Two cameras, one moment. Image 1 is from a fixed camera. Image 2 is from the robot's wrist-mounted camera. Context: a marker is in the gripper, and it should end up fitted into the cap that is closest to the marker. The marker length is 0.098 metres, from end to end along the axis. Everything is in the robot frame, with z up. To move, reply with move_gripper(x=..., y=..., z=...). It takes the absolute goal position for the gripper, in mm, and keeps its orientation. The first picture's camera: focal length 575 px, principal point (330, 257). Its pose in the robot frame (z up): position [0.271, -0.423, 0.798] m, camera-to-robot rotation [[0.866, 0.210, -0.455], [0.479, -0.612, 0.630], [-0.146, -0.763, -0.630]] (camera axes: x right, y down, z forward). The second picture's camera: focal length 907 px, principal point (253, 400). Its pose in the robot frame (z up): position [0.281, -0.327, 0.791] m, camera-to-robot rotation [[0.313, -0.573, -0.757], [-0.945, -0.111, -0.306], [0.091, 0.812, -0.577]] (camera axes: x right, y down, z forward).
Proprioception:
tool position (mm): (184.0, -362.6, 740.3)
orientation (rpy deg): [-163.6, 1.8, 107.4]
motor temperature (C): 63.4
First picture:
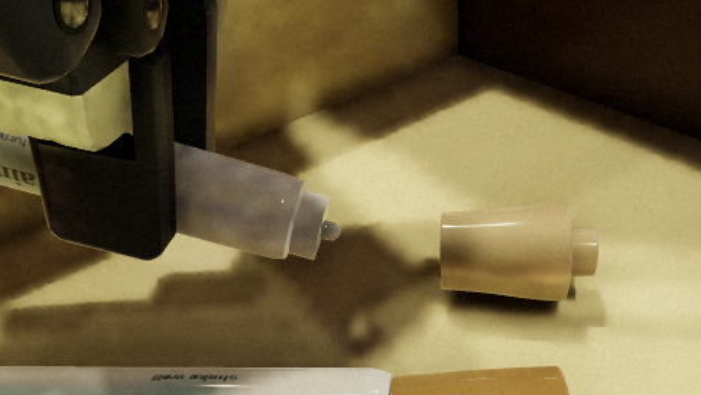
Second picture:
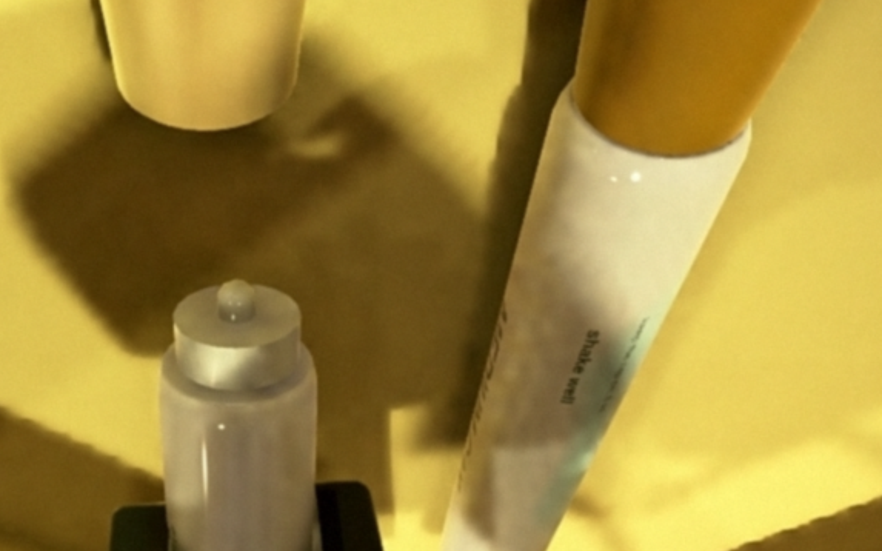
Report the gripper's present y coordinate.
-362.6
